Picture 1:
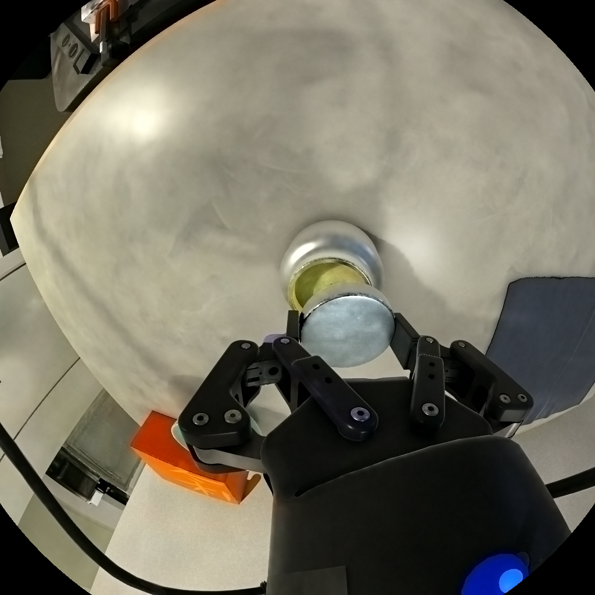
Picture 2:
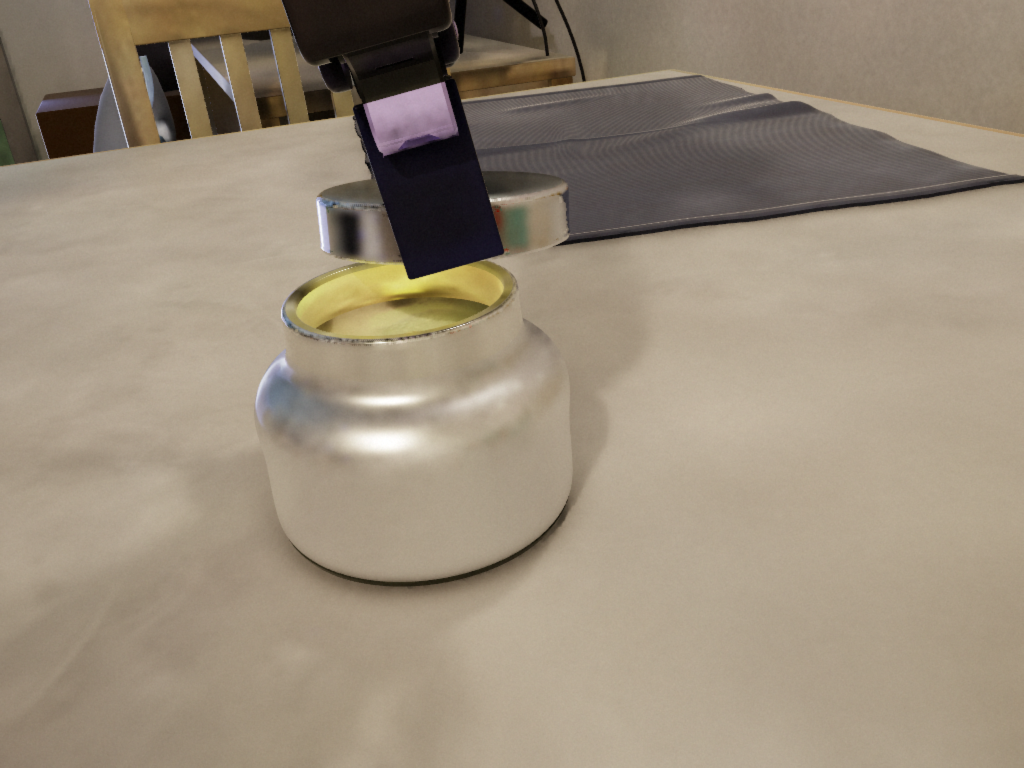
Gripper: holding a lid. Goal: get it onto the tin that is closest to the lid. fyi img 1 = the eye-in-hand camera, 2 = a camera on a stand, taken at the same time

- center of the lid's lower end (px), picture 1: (346, 322)
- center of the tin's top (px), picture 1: (330, 298)
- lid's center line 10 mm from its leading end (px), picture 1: (348, 332)
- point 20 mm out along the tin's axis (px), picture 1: (329, 315)
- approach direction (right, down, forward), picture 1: [0.15, -0.50, 0.85]
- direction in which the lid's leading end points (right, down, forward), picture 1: [0.02, -0.54, 0.84]
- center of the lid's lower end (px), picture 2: (446, 238)
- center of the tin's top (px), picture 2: (400, 291)
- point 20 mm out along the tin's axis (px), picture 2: (389, 213)
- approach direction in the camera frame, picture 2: [0.07, 0.89, 0.46]
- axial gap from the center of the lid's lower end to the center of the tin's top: 0.0086 m
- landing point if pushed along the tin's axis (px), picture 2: (449, 270)
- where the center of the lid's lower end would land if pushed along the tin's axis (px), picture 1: (345, 315)

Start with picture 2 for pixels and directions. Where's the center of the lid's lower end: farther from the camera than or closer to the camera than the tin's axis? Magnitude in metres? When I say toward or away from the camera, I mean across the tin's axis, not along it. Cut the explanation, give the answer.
farther, 0.0116 m

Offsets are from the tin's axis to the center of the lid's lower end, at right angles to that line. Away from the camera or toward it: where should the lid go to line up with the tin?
Toward it

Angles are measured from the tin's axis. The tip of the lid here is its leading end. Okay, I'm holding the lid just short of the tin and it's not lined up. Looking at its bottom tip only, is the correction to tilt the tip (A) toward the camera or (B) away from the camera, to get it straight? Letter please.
B

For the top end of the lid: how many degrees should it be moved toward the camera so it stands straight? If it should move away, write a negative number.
+7°

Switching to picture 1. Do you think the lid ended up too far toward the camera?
No

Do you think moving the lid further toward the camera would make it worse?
No
